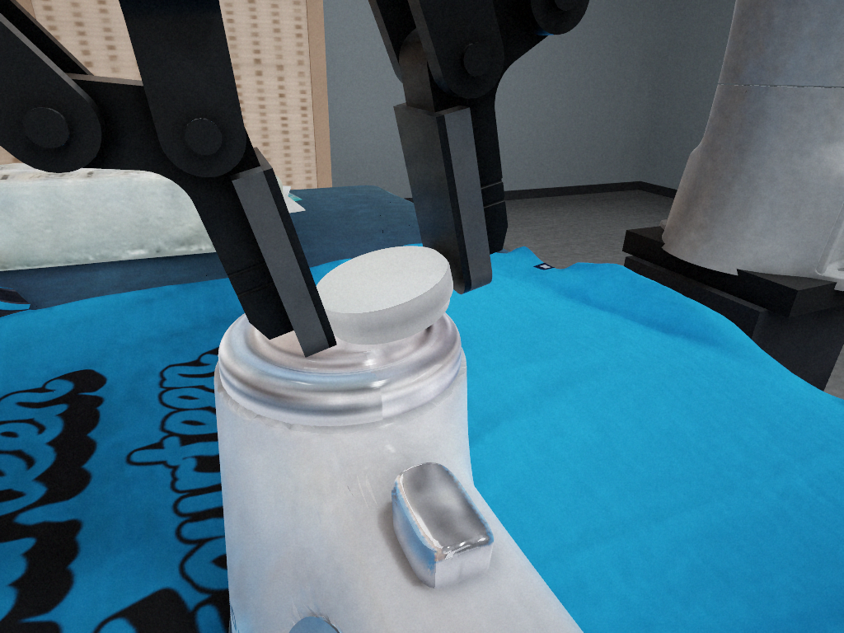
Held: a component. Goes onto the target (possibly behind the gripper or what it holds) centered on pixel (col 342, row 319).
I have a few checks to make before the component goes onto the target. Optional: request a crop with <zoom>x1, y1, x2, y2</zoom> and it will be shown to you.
<zoom>180, 150, 610, 580</zoom>
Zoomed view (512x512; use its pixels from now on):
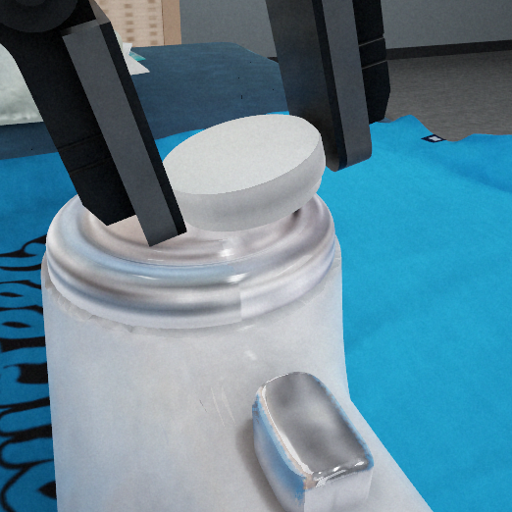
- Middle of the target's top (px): (194, 201)
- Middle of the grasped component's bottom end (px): (249, 189)
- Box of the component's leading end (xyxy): [178, 153, 321, 231]
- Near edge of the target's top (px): (190, 253)
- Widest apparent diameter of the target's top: 207 px
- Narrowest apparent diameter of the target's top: 89 px
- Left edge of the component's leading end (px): (178, 206)
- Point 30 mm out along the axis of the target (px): (187, 46)
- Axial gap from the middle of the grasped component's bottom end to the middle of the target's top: 4.6 mm
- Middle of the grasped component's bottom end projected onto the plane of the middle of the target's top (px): (249, 211)
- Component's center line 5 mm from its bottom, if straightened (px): (249, 164)
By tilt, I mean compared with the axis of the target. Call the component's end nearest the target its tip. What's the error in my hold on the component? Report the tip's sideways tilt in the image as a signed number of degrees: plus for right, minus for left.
14°
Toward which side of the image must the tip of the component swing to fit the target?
Left
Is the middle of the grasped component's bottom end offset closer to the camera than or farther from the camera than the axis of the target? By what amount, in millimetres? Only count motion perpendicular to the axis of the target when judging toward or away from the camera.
4.9 mm closer
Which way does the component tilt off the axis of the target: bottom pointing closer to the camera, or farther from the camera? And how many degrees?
4° farther
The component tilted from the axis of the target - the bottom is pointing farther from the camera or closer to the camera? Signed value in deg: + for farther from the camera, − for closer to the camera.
4
